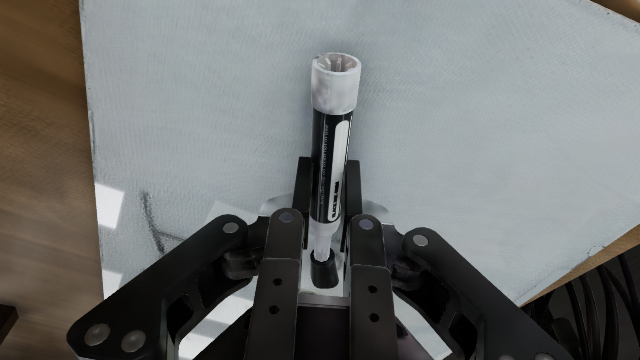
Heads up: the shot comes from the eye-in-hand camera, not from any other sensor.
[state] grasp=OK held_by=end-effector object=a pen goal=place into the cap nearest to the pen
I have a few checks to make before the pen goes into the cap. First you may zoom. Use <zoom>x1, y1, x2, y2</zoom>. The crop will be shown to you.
<zoom>270, 200, 370, 300</zoom>
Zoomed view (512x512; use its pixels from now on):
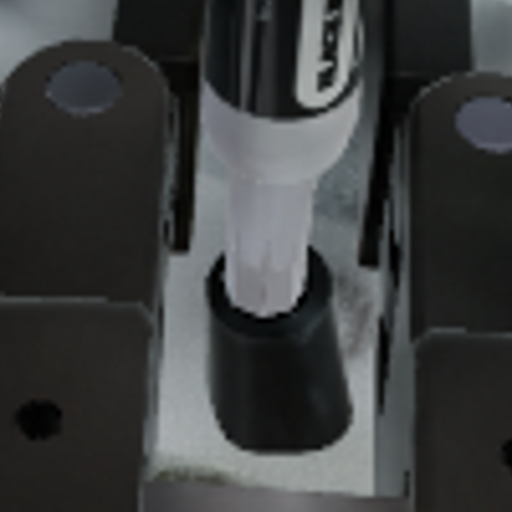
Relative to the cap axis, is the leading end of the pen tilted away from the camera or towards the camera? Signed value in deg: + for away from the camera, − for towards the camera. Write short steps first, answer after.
Leading end at (263, 284)
30 mm back along its center line: (277, 112)
If it were straight, that would be at (247, 110)
The difference has a component of 3.8 px towards the camera
At about 7.31 px/mm, that's 3.8 / 7.31 = 0.5 mm
Its back end leans asin(0.5 / 30) = 1° that way, so its leading end points away from the camera
Final answer: +1
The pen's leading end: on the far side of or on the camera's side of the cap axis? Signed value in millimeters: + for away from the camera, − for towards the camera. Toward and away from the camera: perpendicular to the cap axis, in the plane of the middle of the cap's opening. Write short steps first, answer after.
Leading end at (263, 284), cap at (268, 284)
Gap along the axis ≈ 10.0 mm
Pushed straight in, it lands at (268, 335)
Its miss has a component of 50.0 px towards the camera
Scale that way ≈ 7.0 px/mm
Offset = 50.0 / 7.0 = 7.1 mm
Final answer: -7.1
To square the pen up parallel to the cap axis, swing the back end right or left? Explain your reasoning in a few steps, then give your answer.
Leading end at (263, 284)
30 mm back along its center line: (277, 112)
If it were straight, that would be at (247, 110)
The difference has a component of 29.5 px right
At about 9.66 px/mm, that's 29.5 / 9.66 = 3.1 mm
Its back end leans asin(3.1 / 30) = 6° that way, so its leading end points left
Final answer: Left
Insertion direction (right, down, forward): [0.06, 0.74, 0.67]
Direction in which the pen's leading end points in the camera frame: [-0.04, 0.73, 0.68]
